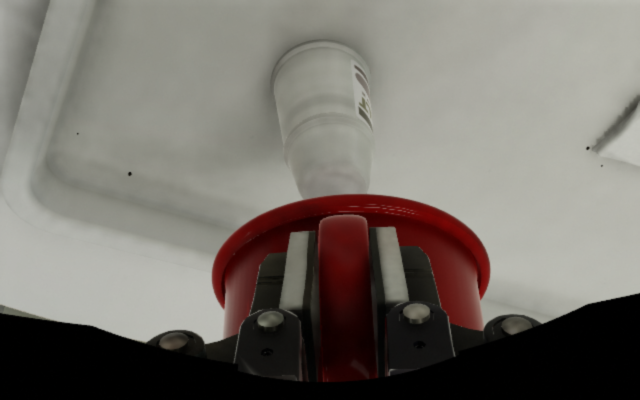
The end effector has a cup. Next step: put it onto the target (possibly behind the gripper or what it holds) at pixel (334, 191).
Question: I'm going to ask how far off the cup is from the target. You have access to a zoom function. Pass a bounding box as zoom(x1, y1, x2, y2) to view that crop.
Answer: zoom(120, 10, 510, 400)
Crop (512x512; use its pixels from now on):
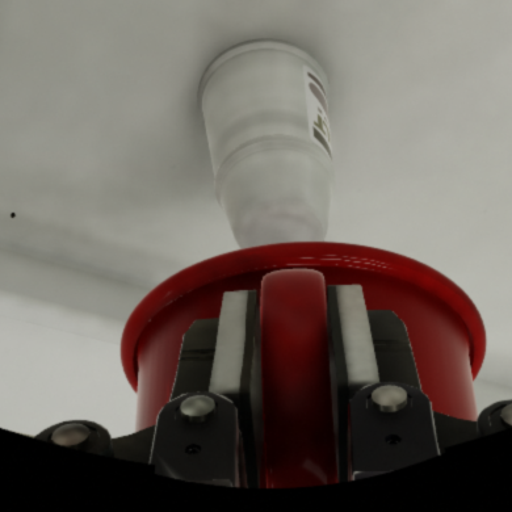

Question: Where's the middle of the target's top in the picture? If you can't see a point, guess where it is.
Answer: [282, 238]

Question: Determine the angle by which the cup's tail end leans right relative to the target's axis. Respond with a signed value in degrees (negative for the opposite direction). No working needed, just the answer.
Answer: -4

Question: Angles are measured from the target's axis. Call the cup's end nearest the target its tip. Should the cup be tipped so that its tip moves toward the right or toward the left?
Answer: Its tip should move toward the left.

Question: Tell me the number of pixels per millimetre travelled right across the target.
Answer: 3.4

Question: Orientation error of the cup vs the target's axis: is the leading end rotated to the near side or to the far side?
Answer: near side

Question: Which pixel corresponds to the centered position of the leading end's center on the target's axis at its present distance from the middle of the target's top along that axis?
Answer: [296, 363]

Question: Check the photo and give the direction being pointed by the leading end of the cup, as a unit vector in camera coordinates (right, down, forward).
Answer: [-0.01, -0.78, 0.63]

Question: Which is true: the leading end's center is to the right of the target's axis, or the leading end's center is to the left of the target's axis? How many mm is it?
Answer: right, 1.8 mm

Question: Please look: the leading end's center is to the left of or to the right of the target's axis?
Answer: right

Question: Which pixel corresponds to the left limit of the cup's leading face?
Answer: [126, 359]

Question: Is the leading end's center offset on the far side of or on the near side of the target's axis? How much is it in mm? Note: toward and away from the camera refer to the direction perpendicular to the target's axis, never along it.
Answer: near side, 5.8 mm

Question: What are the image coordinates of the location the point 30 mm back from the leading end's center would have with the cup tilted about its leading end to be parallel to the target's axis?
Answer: [313, 447]

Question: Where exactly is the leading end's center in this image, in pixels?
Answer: [301, 348]

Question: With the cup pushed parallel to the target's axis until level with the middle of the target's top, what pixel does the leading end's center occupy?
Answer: [286, 223]
